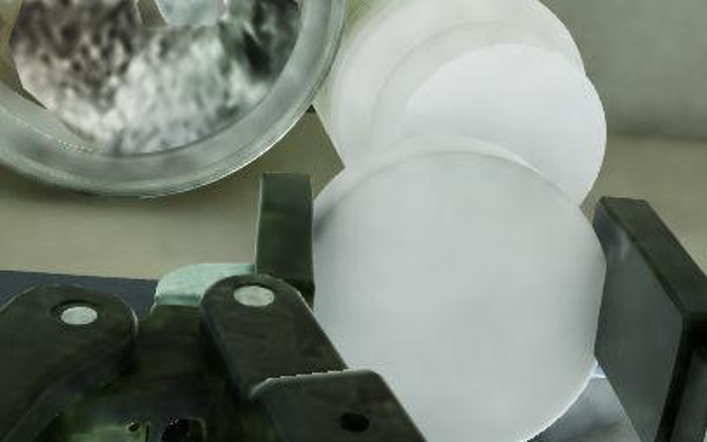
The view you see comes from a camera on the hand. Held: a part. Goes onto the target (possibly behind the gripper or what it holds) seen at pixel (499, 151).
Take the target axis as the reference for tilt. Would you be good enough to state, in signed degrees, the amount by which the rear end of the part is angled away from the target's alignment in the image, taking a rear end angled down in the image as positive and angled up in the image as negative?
-11.9°

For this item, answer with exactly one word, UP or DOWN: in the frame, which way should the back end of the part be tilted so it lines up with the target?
DOWN

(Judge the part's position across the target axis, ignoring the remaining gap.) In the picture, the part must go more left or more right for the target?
More right

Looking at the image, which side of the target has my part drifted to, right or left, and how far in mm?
Left, 19 mm

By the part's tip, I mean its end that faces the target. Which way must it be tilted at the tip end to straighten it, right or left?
left

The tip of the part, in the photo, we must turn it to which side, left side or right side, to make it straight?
left

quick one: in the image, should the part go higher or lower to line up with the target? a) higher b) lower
a

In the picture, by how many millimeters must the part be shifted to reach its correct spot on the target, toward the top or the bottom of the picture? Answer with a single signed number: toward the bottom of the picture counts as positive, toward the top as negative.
-10 mm
